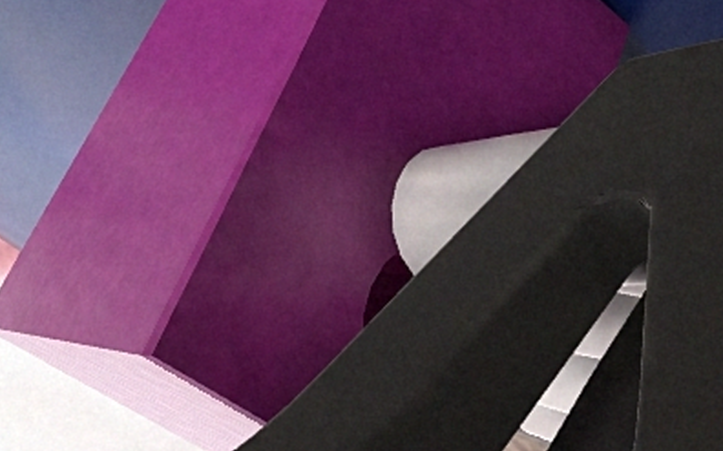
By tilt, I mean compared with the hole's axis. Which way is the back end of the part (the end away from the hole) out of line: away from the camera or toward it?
Away from the camera

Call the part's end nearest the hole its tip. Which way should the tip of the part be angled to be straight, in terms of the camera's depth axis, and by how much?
Away from the camera, 3°

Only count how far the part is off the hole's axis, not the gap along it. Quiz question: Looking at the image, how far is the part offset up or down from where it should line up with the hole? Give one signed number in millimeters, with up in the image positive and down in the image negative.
+8.5 mm

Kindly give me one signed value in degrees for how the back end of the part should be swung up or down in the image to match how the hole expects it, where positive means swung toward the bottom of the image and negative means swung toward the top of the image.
+4°
